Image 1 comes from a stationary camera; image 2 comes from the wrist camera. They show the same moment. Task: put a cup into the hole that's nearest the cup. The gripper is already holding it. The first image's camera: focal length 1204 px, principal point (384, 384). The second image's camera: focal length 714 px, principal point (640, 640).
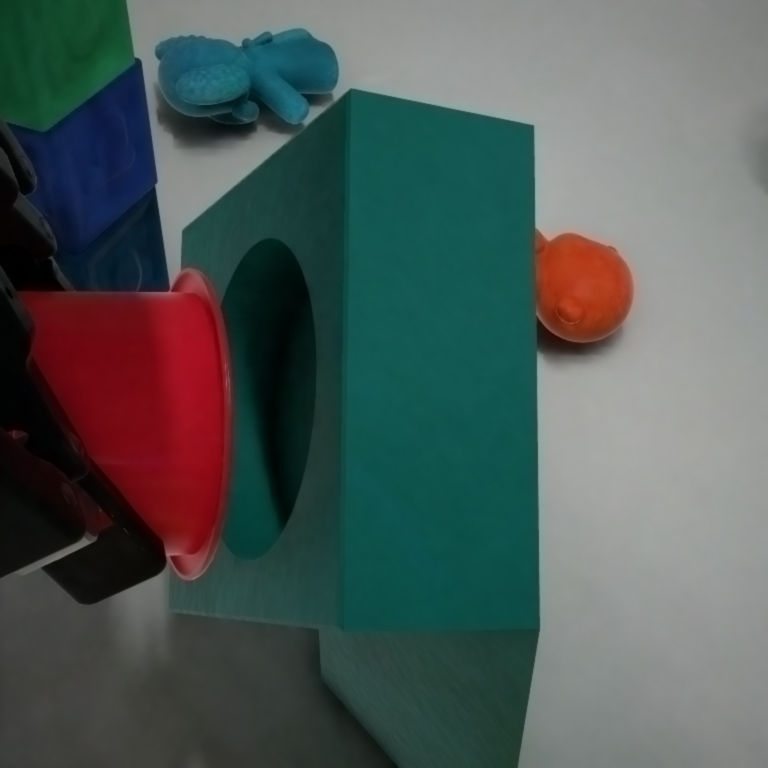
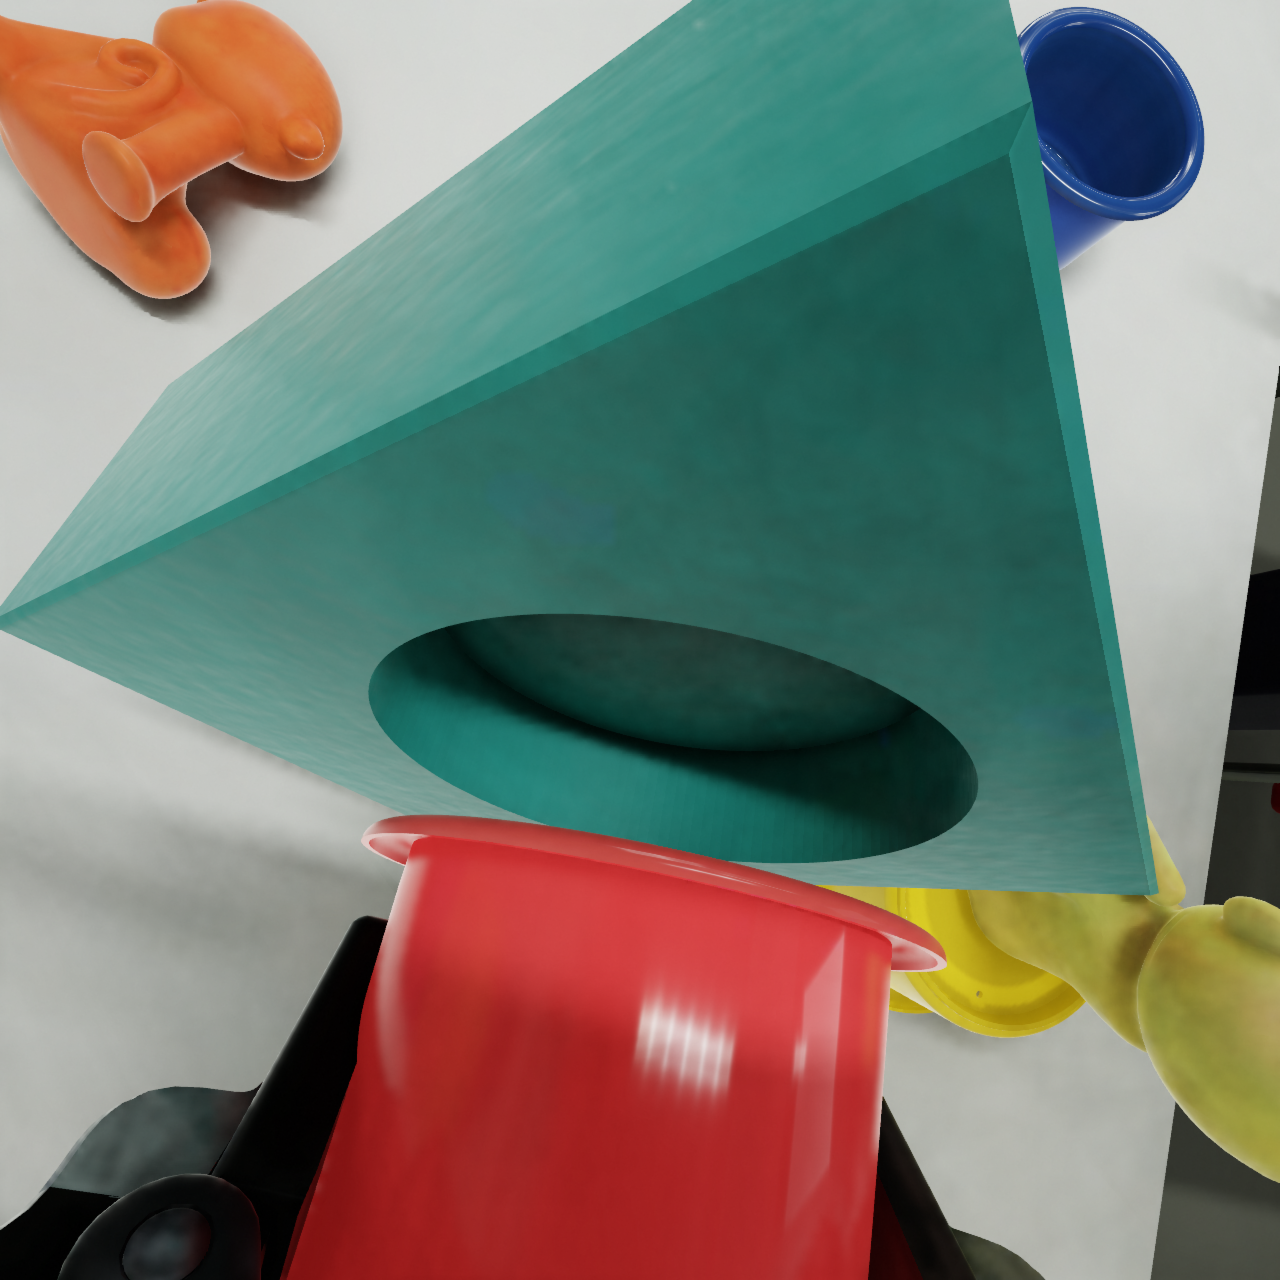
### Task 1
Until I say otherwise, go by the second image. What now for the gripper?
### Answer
Swing the cup's tail end 5 degrees nearer to the camera, pivoting on its leading end. Shift the cup 7.0 mm nearer to the camera. Then slide it straight in.
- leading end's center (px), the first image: (195, 423)
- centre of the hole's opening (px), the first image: (253, 398)
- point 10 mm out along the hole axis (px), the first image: (211, 395)
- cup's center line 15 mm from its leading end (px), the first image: (129, 423)
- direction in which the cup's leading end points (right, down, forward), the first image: [0.92, 0.01, 0.38]
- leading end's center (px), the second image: (647, 888)
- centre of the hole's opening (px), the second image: (659, 776)
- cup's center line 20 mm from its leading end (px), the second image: (613, 1066)
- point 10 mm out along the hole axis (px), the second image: (646, 854)
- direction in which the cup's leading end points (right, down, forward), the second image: [0.20, -0.88, 0.43]
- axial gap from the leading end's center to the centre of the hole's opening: 12.5 mm
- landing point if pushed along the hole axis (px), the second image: (662, 795)
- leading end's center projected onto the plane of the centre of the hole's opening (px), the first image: (247, 426)
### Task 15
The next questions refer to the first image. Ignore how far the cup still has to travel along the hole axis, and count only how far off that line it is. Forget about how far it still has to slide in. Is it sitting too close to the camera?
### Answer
No
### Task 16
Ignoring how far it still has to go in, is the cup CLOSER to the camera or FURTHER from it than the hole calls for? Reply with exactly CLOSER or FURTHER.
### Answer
FURTHER
